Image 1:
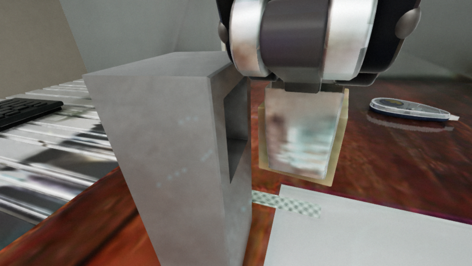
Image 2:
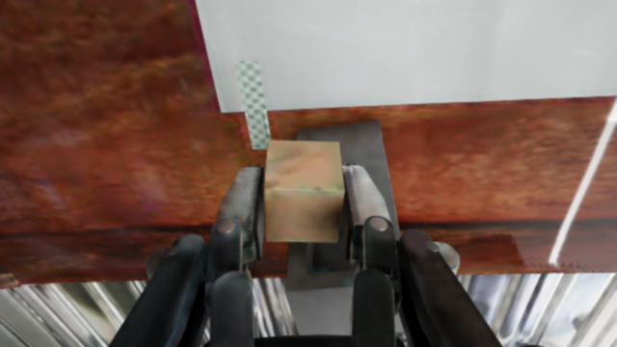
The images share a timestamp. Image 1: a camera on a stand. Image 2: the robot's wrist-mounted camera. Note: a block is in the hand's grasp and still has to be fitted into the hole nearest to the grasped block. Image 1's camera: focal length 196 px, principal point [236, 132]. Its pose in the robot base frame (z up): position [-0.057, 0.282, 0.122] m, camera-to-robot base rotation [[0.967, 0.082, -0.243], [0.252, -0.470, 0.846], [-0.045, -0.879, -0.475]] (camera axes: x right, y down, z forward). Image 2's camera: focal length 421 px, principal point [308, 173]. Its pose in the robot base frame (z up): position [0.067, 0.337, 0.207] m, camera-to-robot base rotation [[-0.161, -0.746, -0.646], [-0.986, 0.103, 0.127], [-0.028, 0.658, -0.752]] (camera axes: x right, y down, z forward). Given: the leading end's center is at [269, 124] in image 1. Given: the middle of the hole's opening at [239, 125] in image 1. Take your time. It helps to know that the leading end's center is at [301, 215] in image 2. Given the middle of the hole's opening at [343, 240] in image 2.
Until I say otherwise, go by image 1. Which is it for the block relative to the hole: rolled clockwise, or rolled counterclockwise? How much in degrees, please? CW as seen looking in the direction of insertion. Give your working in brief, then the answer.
Across its leading end, its midline runs from [269, 150] to [269, 93]
Matched to the hole, that would run from [268, 150] to [270, 93]
So it's rolled about 2° counterclockwise
Answer: counterclockwise, 2°
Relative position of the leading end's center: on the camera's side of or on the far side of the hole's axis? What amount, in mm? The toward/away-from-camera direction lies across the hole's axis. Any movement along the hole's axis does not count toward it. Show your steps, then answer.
Image 1: leading end at [269, 124], hole at [239, 125]
Image 2: leading end at [301, 215], hole at [343, 240]
Let g be the gap along the axis, d the offset away from image 1's camera, and s the offset downward in image 1
s ≈ -1.2 mm
In image 1 it looks 14.1 mm out along the axis: 0.97 g + 0.23 d = 14.1
In image 2 it looks -16.5 mm across the axis (right is positive): -0.85 d + 0.53 s = -16.5
Solving: g = 10.1 mm, d = 18.7 mm
Answer: far side, 18.7 mm
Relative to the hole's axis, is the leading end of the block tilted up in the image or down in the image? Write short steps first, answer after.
Leading end at [269, 124]
20 mm back along its center line: [314, 131]
If it were straight, that would be at [314, 127]
The difference has a component of 3.9 px down in the image
At about 2.31 px/mm, that's 3.9 / 2.31 = 1.7 mm
Its tail end leans asin(1.7 / 20) = 5° that way, so its leading end points up in the image
Answer: up
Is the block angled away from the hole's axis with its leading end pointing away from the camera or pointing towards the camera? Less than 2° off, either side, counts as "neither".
away
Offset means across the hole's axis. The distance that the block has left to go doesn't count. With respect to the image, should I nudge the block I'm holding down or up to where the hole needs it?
down
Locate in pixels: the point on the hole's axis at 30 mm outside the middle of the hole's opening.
[321, 131]
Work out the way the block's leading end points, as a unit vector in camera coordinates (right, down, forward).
[-0.89, -0.17, 0.42]
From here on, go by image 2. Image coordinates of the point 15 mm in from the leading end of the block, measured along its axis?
[302, 191]
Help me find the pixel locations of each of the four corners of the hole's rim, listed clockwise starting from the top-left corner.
[308, 216], [376, 209], [384, 267], [306, 273]
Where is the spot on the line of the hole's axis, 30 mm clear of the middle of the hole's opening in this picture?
[335, 190]
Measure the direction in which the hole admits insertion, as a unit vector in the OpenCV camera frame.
[0.16, 0.75, 0.65]
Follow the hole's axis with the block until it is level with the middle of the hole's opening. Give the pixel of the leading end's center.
[304, 230]
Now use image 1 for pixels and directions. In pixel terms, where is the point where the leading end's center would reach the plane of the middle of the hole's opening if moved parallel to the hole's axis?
[248, 122]
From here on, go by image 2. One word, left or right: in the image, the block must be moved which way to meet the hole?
right
